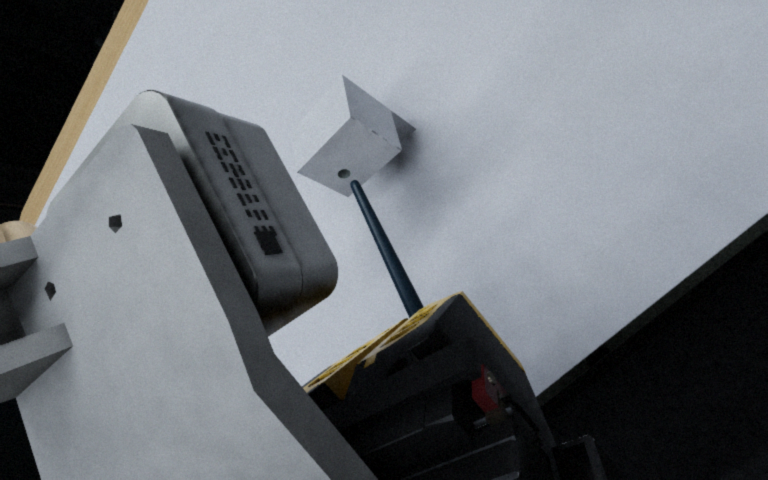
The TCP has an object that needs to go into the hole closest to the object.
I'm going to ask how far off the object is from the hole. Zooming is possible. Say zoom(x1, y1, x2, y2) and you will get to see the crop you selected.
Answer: zoom(310, 130, 410, 230)
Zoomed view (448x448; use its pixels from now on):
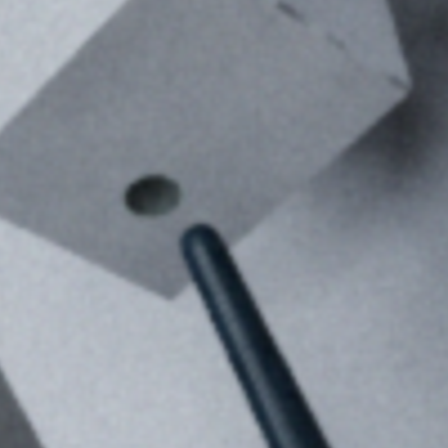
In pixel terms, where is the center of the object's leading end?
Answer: [193, 229]
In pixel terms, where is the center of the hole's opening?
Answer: [153, 196]
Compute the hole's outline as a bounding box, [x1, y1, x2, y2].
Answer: [124, 175, 181, 216]
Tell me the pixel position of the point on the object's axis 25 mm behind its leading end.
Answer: [289, 427]
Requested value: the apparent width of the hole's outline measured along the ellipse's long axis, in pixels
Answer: 58 px
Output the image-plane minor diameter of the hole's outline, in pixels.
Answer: 41 px
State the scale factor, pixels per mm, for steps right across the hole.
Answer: 9.2
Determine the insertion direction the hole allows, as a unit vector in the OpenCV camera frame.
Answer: [-0.17, -0.81, 0.57]
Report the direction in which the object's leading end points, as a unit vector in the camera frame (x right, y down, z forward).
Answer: [-0.41, -0.84, 0.36]
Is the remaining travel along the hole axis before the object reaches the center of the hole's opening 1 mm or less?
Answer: no
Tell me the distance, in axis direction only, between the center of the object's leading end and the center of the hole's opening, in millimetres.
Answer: 9 mm
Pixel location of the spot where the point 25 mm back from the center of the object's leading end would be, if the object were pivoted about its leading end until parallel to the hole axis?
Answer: [227, 417]
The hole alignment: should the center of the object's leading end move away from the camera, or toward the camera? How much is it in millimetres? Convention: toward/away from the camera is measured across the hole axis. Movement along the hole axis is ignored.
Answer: away, 4 mm
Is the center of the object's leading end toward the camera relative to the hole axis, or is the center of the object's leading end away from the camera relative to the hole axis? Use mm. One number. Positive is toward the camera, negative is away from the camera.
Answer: 4
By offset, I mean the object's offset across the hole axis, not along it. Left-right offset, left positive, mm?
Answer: -4 mm
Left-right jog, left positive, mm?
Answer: 4 mm
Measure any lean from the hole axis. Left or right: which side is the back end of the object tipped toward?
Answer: Right
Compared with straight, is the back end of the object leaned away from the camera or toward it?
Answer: Away from the camera
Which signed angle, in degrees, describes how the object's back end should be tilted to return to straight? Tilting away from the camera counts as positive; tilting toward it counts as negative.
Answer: -12°
